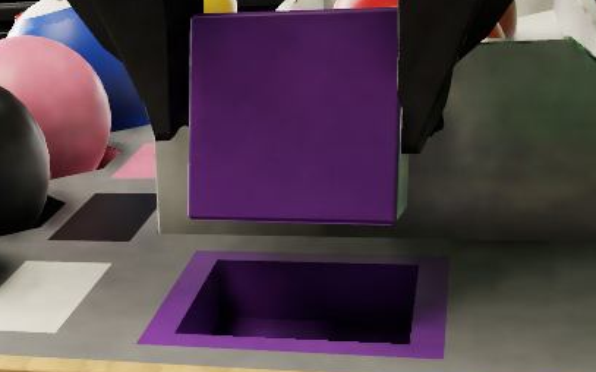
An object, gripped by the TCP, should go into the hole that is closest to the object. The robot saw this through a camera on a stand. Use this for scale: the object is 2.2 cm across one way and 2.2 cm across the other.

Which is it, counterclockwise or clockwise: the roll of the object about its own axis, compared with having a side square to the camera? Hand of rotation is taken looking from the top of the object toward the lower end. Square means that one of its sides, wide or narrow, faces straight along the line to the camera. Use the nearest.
Clockwise

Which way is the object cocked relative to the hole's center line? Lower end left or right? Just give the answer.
Left

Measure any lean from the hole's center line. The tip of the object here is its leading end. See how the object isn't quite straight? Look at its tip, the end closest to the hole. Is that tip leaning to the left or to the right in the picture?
Left

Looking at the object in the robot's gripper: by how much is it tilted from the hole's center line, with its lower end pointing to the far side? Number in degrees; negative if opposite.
-12.9

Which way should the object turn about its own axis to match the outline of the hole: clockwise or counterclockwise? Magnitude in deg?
0.8° clockwise

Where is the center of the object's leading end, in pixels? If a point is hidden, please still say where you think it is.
(301, 215)

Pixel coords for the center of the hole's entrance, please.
(302, 297)

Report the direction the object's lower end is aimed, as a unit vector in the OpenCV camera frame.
[0.00, 0.99, 0.14]

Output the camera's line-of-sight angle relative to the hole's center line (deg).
69.1

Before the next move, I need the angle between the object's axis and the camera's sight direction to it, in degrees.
85.8

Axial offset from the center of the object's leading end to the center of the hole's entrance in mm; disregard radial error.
10 mm

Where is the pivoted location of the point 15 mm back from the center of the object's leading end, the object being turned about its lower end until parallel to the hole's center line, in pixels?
(300, 84)

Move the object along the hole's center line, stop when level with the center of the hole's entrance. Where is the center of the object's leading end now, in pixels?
(302, 296)

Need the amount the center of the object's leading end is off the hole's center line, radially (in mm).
0
